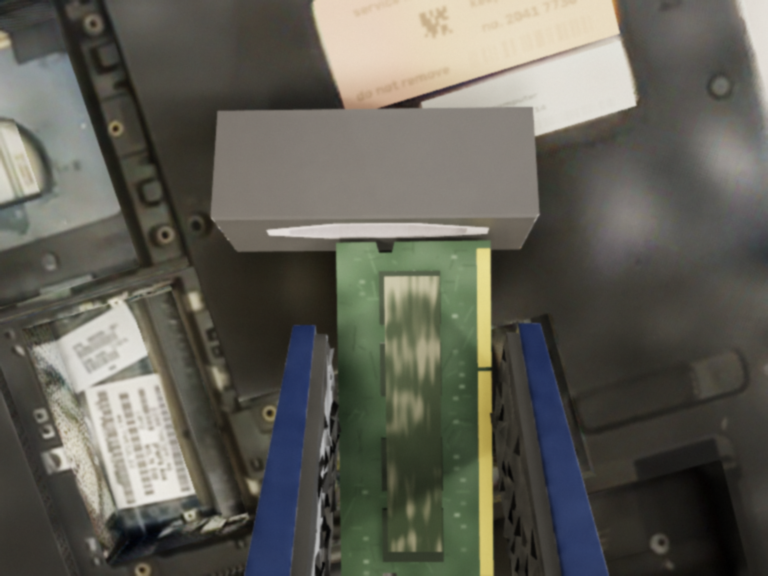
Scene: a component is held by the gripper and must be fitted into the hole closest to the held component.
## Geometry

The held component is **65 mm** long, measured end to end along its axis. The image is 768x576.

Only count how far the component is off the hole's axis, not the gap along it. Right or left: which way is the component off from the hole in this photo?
It's off to the right.
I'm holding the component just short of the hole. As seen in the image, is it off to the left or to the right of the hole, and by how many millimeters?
To the right, 6.6 mm
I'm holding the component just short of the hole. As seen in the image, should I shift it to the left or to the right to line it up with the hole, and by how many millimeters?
To the left, 6.6 mm
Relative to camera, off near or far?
Far
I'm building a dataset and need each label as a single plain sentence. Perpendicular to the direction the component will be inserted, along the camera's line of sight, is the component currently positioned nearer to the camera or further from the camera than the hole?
It is positioned further from the camera.
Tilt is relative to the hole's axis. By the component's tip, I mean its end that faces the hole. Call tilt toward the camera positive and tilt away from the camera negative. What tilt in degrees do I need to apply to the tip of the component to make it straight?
-16°
